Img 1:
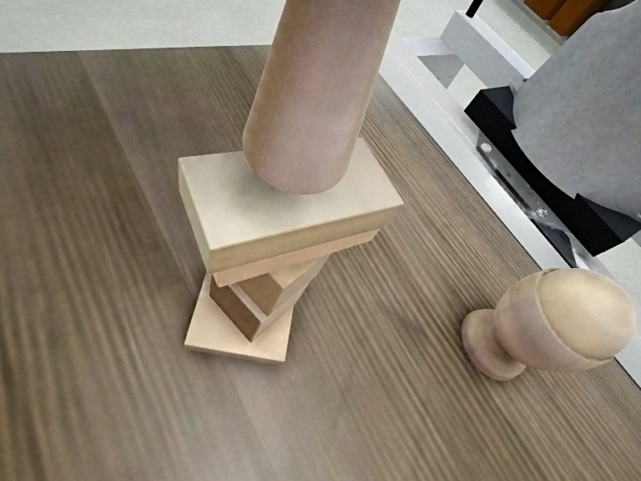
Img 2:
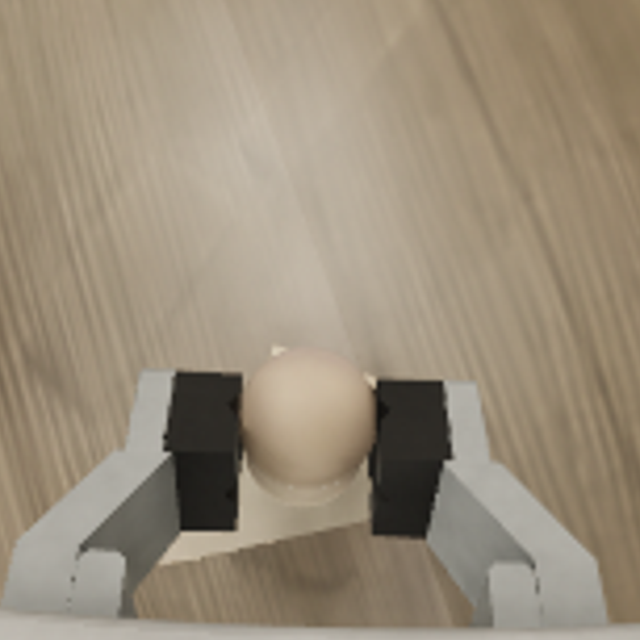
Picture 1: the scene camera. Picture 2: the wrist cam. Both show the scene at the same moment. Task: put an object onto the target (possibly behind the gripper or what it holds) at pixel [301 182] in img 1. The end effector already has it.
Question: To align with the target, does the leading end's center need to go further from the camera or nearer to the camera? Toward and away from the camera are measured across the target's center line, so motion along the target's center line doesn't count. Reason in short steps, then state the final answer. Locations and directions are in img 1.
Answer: Leading end at (297, 149), target at (301, 182)
Gap along the axis ≈ 20.5 mm
Pushed straight on, it lands at (278, 204)
Its miss has a component of 29.3 px nearer to the camera
Scale that way ≈ 2.74 px/mm
Offset = 29.3 / 2.74 = 10.7 mm
Answer: Further

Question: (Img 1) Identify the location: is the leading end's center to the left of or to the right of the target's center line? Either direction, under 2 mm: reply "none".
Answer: Left

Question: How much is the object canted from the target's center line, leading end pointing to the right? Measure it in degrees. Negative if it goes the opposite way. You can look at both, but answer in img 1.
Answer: 4

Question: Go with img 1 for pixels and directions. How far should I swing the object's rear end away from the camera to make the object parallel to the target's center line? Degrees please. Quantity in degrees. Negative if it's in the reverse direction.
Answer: 11
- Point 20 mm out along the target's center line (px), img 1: (323, 128)
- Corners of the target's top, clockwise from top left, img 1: (177, 156), (363, 136), (406, 203), (209, 250)
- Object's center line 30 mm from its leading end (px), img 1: (323, 20)
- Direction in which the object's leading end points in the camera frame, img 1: [-0.18, 0.37, 0.91]
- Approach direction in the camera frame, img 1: [-0.30, 0.50, 0.81]
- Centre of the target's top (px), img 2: (273, 476)
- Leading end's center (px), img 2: (302, 447)
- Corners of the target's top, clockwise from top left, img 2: (129, 442), (392, 381), (422, 508), (158, 565)
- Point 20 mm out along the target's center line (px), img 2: (262, 486)
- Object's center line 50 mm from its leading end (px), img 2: (328, 425)
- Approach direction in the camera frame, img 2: [0.06, 0.08, 0.99]
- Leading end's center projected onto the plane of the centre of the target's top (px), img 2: (310, 441)

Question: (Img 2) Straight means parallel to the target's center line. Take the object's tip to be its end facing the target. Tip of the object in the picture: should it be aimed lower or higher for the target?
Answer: higher
